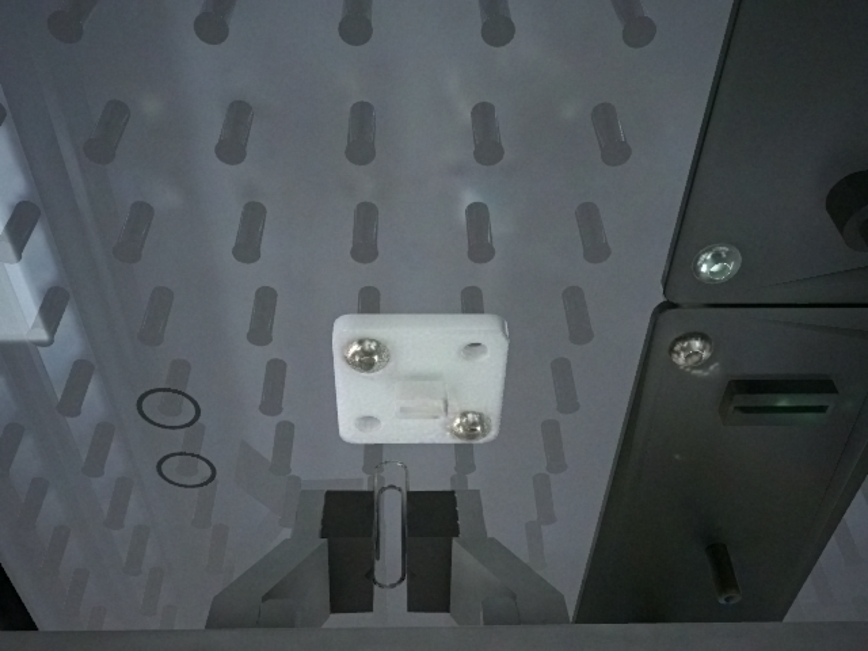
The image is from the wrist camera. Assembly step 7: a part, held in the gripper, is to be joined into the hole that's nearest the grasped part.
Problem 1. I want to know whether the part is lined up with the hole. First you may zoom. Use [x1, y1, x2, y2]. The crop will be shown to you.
[290, 370, 540, 620]
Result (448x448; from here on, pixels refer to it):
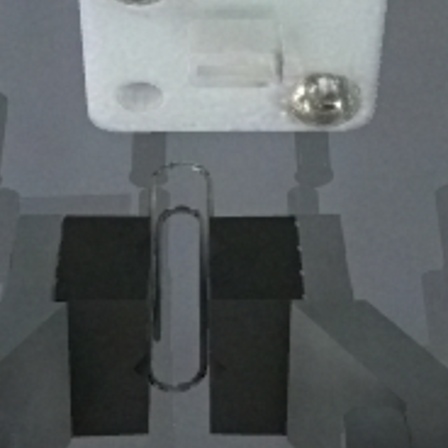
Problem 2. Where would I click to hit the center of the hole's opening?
x=235, y=71
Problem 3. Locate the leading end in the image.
x=181, y=162
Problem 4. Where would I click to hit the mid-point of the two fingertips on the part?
x=180, y=257
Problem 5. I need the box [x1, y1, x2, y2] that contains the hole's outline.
[197, 65, 272, 77]
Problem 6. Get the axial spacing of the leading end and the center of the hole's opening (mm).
16.3 mm
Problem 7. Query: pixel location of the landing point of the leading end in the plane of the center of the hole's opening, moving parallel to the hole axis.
x=182, y=60
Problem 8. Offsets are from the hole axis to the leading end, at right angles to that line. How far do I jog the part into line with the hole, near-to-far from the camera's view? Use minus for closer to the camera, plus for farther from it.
+2.2 mm
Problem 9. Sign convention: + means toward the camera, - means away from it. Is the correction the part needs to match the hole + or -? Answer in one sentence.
The correction is -.
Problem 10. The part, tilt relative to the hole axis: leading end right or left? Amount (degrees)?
0°
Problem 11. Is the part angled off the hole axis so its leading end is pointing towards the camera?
No
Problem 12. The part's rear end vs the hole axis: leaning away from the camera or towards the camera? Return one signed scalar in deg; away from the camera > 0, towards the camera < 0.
-9
